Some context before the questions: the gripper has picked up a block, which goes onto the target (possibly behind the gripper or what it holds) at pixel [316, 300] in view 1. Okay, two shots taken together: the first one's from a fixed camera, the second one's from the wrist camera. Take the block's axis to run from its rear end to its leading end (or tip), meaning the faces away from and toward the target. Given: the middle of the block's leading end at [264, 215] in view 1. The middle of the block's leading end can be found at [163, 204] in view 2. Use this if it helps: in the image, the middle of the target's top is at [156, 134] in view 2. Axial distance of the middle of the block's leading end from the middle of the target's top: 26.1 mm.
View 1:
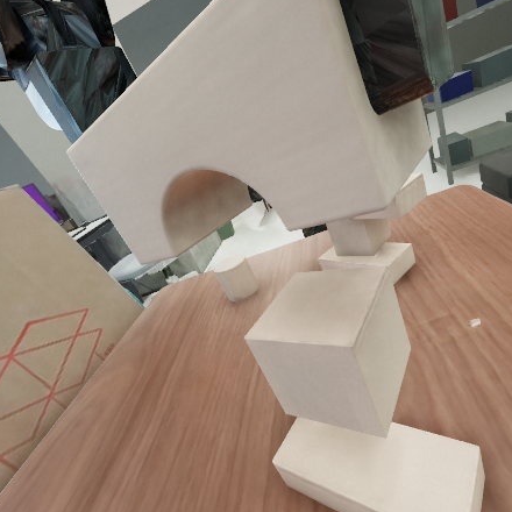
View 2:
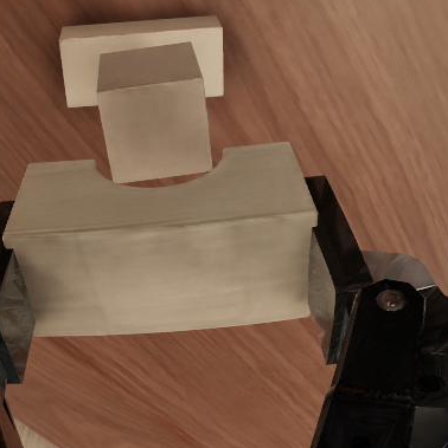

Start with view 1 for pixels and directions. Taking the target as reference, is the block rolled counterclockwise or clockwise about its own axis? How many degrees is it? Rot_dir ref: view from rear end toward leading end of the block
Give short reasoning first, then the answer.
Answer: Across its leading end, its midline runs from [182, 239] to [415, 172]
Matched to the target, that would run from [179, 240] to [417, 170]
So it's rolled about 2° clockwise
So: 2° clockwise
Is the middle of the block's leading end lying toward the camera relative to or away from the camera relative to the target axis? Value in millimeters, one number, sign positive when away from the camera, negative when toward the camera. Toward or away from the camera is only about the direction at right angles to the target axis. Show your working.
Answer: View 1: leading end at [264, 215], target at [316, 300]
View 2: leading end at [163, 204], target at [156, 134]
Let g be the gap along the axis, d the offset away from view 1's camera, and s the offset to the right in view 1
s ≈ -3.5 mm
In view 1 it looks 20.4 mm out along the axis: 0.86 g + 0.52 d + 0.01 s = 20.4
In view 2 it looks 17.2 mm out along the axis: 0.49 g - 0.68 d - 0.55 s = 17.2
Solving: g = 26.0 mm, d = -3.7 mm
So: -3.7
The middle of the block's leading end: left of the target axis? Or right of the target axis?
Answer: Left
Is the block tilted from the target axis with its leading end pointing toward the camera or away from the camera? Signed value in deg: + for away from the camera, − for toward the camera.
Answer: -3
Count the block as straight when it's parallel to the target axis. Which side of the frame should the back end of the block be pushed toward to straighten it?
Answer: Right
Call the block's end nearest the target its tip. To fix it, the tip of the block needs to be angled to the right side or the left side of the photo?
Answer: It needs to be angled to the left side.
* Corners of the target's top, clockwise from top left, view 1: [294, 271], [389, 263], [352, 346], [241, 337]
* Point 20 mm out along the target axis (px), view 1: [288, 229]
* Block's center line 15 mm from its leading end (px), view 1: [232, 145]
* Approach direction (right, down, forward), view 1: [0.38, 0.84, 0.40]
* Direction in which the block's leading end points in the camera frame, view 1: [0.41, 0.84, 0.35]
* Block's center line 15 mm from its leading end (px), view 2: [164, 242]
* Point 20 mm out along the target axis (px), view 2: [161, 173]
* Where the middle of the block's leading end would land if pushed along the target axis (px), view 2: [157, 150]
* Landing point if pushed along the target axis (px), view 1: [306, 312]
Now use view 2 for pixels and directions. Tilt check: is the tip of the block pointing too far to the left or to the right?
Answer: right
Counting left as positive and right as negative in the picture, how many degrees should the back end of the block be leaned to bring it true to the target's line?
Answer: -3°
